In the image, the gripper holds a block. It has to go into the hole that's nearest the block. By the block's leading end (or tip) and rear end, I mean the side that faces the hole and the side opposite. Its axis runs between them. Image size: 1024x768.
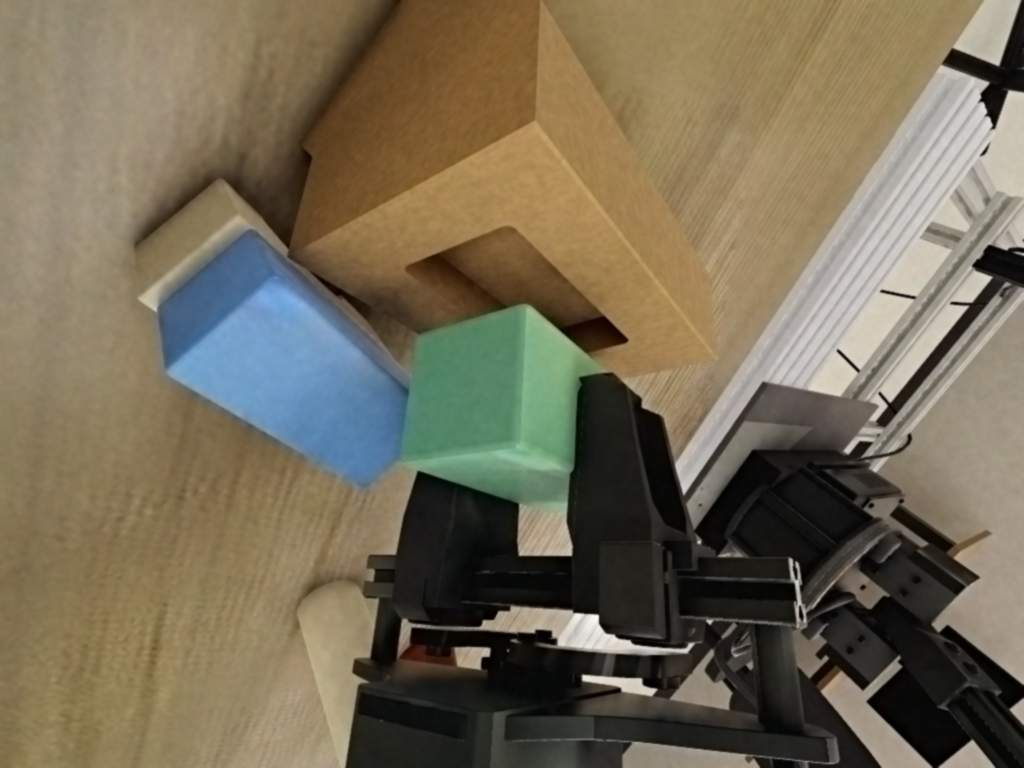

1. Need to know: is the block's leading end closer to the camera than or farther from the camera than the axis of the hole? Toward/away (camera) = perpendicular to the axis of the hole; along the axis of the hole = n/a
Farther
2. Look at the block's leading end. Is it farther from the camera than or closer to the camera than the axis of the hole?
Farther
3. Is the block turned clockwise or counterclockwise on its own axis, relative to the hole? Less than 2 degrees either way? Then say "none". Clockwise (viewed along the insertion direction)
none
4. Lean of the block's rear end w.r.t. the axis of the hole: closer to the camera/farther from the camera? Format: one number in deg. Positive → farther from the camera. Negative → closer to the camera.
0
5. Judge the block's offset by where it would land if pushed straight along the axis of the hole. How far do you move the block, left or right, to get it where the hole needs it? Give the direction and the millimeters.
4 mm left
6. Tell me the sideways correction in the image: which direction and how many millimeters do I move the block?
Left, 4 mm
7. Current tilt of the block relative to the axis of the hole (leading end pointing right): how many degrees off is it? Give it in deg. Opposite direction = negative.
0
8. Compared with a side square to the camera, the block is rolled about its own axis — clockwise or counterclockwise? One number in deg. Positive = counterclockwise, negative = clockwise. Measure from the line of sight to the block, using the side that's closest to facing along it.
32
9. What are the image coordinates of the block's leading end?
(540, 368)
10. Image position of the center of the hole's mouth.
(527, 308)
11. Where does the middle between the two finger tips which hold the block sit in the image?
(546, 398)
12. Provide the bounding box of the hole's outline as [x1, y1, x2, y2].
[401, 221, 631, 364]
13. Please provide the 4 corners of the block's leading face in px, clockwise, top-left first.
(413, 332), (525, 296), (642, 397), (549, 414)
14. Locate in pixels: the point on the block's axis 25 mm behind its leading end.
(536, 467)
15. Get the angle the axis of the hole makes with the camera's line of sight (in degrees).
59 degrees
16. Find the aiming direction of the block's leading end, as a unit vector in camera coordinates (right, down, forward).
[0.05, -0.92, 0.39]
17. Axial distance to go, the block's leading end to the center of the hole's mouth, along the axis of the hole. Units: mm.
15 mm
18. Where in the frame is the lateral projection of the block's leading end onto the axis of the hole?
(525, 363)
